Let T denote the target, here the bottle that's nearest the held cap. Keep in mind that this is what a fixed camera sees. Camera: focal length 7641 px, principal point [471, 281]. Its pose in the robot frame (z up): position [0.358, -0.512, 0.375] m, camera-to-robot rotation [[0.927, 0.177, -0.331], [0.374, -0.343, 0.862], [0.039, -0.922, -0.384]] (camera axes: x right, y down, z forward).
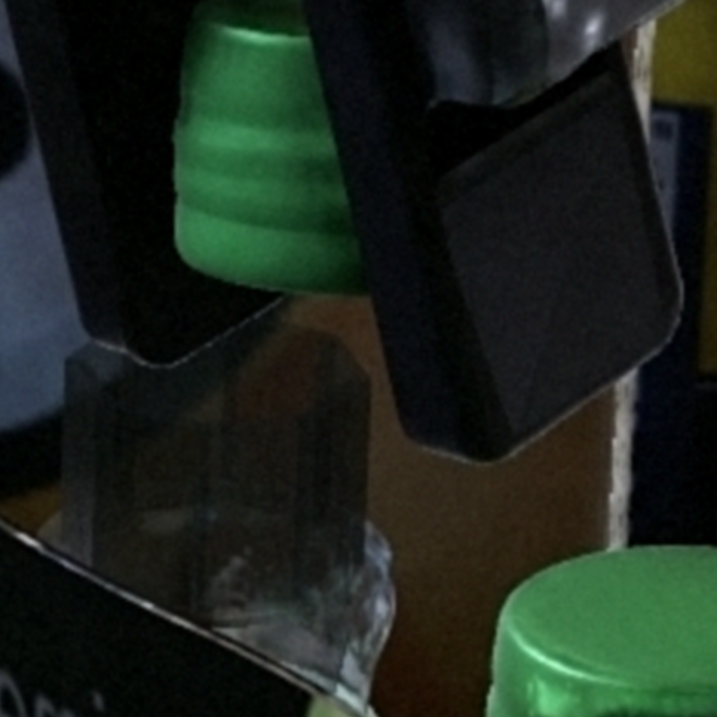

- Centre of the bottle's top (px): [217, 368]
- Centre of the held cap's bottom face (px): [362, 264]
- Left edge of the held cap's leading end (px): [173, 257]
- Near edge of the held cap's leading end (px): [363, 302]
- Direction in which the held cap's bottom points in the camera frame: [-0.04, 0.98, 0.20]
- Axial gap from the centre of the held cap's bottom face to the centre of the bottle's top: 10.2 mm
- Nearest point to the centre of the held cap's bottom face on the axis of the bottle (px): [221, 232]
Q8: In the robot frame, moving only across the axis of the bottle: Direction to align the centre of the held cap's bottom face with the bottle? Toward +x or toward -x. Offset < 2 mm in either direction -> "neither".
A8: -x
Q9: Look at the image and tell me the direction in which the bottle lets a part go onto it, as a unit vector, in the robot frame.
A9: [0.00, 0.00, -1.00]
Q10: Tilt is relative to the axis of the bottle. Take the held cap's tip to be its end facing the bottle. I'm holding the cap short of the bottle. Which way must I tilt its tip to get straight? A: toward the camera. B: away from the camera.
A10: B
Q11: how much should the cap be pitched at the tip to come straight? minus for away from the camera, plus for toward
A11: -11°
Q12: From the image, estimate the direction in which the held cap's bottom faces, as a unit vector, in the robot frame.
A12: [0.07, -0.18, -0.98]
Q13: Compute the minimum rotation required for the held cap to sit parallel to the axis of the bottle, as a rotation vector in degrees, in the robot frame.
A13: [10, 4, 0]
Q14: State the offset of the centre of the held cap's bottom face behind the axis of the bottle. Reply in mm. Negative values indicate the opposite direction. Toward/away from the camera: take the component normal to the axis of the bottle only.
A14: -4.9
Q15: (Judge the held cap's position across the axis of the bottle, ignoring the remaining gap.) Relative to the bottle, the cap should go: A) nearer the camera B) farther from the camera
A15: B
